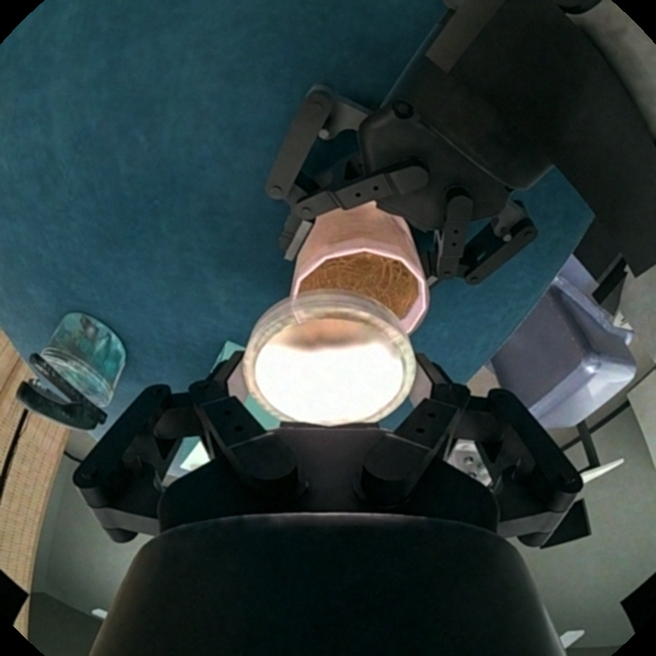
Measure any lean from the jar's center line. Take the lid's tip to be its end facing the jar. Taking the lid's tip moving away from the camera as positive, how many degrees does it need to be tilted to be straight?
-11.5°
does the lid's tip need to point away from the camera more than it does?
no
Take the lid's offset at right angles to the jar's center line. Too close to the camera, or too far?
Too far.
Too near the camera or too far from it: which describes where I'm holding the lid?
Too far from it.
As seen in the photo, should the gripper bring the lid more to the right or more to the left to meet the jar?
It should bring it more to the right.
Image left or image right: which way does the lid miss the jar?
Image left
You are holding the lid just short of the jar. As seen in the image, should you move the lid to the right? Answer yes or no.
Yes
